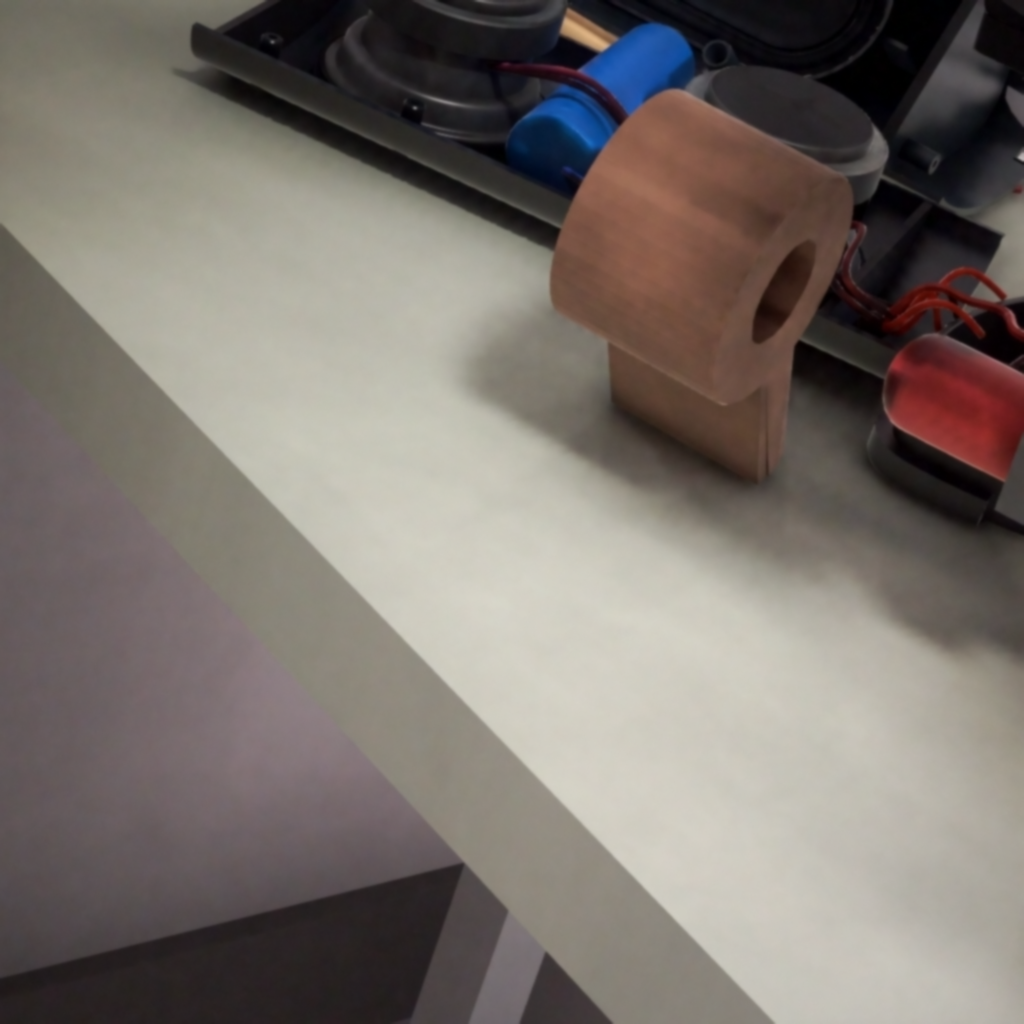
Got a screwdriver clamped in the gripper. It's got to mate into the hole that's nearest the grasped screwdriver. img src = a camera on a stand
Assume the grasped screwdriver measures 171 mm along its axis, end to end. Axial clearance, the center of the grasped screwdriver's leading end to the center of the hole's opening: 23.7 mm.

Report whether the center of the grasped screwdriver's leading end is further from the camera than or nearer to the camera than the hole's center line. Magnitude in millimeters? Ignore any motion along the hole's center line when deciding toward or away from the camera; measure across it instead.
1 mm further
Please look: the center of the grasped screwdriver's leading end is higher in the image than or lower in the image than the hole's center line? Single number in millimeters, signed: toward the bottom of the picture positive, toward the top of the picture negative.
2
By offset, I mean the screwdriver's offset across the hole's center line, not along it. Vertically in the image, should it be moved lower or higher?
Higher
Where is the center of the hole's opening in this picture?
(784, 291)
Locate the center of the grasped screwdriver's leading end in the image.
(893, 366)
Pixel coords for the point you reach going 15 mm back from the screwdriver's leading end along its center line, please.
(967, 405)
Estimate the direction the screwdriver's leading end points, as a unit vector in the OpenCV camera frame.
[-0.81, -0.47, 0.34]
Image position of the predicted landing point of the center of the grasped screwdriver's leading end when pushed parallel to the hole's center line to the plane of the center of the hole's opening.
(778, 303)
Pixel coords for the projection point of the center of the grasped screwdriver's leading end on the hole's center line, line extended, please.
(898, 354)
